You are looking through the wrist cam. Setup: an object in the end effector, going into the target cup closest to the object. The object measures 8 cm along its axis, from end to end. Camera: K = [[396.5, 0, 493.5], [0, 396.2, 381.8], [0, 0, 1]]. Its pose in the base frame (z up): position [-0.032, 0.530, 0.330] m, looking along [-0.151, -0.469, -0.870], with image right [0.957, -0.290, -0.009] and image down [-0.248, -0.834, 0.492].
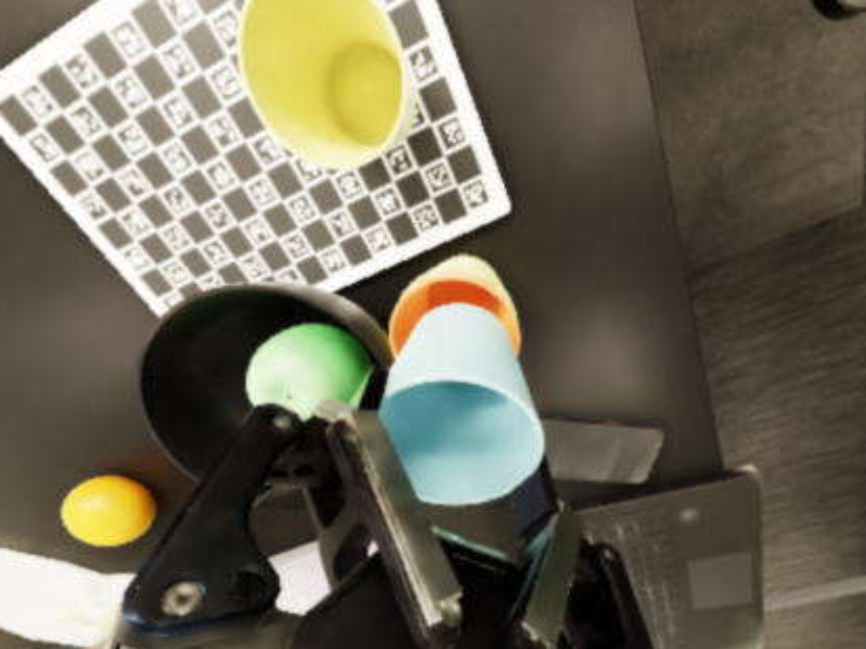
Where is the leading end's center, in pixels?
[461, 347]
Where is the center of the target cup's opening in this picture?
[454, 341]
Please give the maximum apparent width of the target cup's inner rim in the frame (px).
124 px
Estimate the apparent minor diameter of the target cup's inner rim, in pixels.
112 px
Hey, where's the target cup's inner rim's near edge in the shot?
[467, 281]
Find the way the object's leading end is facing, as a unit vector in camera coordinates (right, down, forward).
[-0.02, -0.61, 0.79]
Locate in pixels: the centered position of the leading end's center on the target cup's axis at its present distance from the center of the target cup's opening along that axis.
[453, 345]
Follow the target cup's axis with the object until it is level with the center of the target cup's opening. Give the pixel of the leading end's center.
[462, 343]
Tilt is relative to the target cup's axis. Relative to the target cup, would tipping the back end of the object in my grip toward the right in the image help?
No
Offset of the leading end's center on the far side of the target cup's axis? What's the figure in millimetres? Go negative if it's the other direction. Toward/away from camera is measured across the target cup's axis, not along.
0.3
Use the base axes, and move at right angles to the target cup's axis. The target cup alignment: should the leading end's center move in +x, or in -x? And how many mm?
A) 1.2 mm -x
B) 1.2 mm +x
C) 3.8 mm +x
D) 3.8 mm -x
D
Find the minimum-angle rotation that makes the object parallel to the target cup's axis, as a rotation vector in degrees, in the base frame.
[-8, 1, 0]
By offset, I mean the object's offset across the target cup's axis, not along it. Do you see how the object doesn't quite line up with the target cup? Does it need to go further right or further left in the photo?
It needs to go further left.
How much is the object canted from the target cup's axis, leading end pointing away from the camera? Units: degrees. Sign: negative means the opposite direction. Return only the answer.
-7
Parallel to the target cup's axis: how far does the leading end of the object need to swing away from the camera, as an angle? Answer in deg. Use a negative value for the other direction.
7
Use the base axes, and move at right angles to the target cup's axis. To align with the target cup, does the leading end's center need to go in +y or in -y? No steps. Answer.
+y
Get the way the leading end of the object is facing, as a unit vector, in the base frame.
[0.02, 0.14, -0.99]
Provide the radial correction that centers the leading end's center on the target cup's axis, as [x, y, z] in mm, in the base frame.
[-3.8, 2.6, 0.0]
